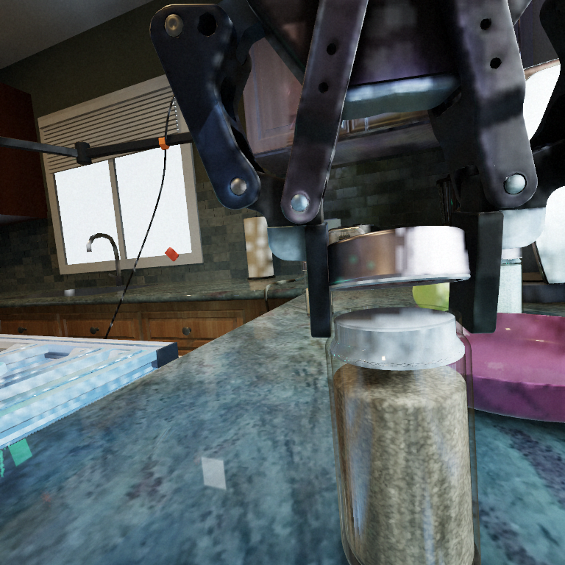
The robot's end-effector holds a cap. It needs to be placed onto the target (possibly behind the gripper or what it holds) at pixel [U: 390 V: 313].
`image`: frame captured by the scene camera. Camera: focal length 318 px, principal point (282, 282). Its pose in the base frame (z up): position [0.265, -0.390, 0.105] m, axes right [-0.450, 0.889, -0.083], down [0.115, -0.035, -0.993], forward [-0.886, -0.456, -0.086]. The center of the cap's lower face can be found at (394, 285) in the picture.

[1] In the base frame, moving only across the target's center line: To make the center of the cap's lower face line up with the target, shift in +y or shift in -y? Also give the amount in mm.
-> -y, 1 mm
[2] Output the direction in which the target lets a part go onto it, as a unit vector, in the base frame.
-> [0.00, 0.00, -1.00]
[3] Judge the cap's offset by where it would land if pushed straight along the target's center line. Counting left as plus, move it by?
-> 1 mm
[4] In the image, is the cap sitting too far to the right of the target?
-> Yes
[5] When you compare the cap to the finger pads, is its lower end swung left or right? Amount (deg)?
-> right, 3 deg
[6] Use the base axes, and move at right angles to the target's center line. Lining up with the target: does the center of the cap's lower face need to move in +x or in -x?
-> +x
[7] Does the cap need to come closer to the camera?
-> Yes.
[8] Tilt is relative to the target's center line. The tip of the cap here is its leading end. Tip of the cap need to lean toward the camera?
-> No
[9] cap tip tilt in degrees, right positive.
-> 2
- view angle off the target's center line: 78 deg
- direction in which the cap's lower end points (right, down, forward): [0.07, 0.99, -0.08]
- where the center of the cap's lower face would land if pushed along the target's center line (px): (395, 310)
